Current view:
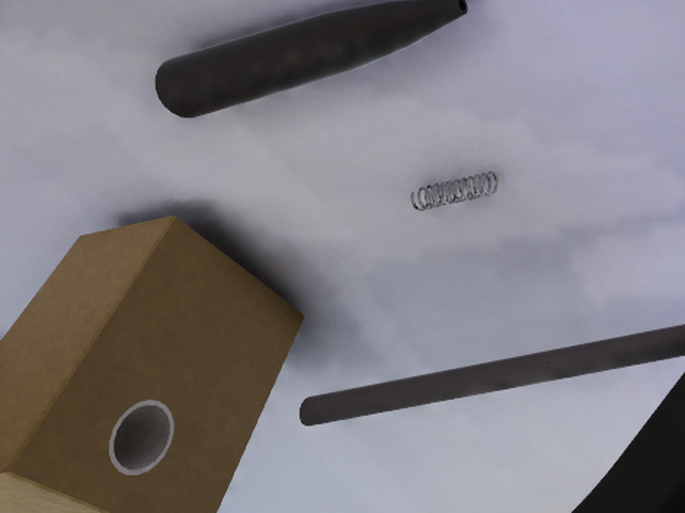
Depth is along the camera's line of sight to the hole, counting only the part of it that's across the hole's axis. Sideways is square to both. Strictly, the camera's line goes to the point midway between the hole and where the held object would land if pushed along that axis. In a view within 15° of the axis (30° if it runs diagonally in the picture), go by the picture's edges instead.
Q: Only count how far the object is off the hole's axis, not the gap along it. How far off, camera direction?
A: 1.6 mm too close to the camera.

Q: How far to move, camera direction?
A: 1.6 mm away from the camera.
